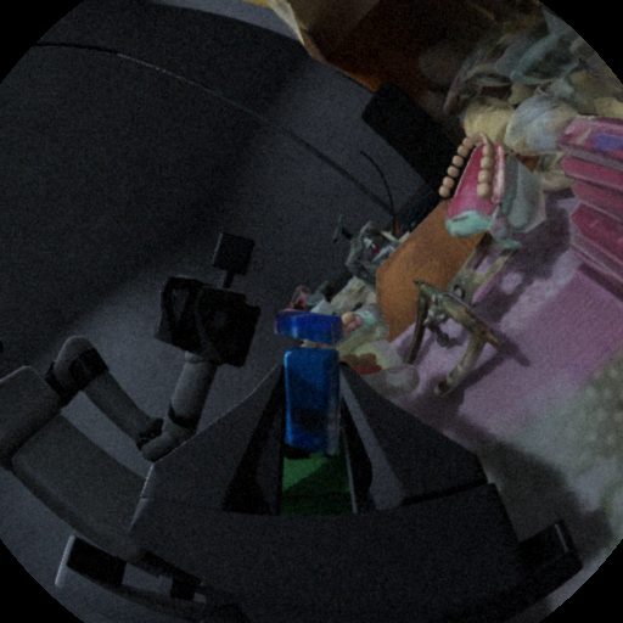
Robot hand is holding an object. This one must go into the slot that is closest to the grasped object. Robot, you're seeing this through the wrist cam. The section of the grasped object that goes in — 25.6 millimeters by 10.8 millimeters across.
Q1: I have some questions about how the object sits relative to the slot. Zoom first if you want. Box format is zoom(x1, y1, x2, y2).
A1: zoom(220, 250, 440, 470)
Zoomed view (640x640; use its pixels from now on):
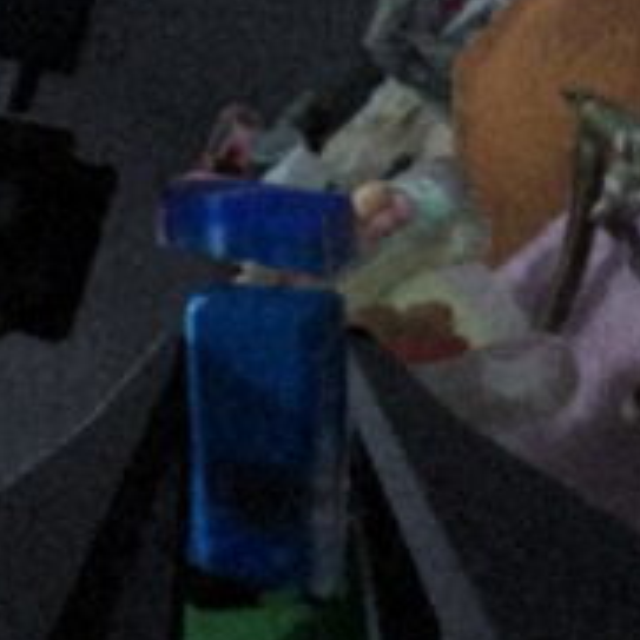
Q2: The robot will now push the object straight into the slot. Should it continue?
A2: Not yet. Turn the object 26.7 degrees counterclockwise, as seen from its rear end. Then slide it straight in.
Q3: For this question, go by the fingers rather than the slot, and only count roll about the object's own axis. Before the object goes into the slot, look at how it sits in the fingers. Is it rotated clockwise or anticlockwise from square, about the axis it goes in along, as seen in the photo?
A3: It's rotated clockwise from square.
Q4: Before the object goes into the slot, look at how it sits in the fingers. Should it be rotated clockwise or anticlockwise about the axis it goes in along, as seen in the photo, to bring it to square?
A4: It should be rotated anticlockwise.
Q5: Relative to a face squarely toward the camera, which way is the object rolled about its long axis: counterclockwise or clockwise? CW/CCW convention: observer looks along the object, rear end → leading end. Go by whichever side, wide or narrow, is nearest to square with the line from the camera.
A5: clockwise
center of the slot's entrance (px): (265, 580)
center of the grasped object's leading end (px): (267, 572)
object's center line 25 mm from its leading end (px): (271, 456)
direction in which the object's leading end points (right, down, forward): [-0.03, 0.97, 0.25]
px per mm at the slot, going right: 5.8
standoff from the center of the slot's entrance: 2.2 mm
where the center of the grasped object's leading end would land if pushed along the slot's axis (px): (266, 581)
